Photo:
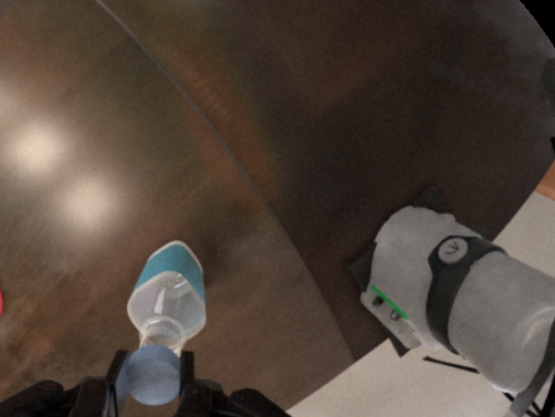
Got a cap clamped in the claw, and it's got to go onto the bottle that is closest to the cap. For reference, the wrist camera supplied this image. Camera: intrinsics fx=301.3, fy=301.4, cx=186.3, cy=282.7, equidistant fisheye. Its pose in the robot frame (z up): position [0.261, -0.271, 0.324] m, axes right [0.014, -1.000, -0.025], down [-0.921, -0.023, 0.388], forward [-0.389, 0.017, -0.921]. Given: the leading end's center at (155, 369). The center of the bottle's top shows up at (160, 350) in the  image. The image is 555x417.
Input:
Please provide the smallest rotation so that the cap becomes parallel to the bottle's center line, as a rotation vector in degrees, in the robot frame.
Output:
[-2, -12, 0]
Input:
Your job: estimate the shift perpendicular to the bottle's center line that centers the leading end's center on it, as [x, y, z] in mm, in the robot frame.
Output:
[-4.4, -0.3, 0.0]
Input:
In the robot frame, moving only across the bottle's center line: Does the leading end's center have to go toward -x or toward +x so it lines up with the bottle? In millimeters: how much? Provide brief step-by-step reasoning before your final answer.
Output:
Move to the right ≈ 1.1 mm, along [-0.17, -0.99, 0.00]
Move away from the viewer ≈ 4.3 mm, along [-0.99, 0.17, 0.00]
x: 1.1 × -0.17 + 4.3 × -0.99 = -4.4 mm
Final answer: -x, 4.4 mm
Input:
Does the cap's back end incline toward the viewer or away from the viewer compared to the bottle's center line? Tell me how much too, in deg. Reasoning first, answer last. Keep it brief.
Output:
Leading end at (155, 369)
10 mm back along its center line: (153, 377)
If it were straight, that would be at (153, 380)
The difference has a component of 2.9 px toward the viewer
At about 1.37 px/mm, that's 2.9 / 1.37 = 2.1 mm
Its back end leans asin(2.1 / 10) = 12° that way, so its leading end points away from the viewer
Final answer: Toward, 12°
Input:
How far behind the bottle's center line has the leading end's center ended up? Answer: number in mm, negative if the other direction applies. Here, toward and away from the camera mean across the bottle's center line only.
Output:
-4.3
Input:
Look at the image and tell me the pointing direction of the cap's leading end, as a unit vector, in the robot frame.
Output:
[-0.21, 0.04, -0.98]
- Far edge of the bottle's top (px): (157, 366)
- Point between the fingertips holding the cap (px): (155, 366)
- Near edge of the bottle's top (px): (163, 333)
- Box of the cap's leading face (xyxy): [128, 344, 182, 392]
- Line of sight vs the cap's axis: 28°
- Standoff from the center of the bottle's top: 24.1 mm
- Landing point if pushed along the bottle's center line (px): (159, 345)
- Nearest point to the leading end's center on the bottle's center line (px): (156, 374)
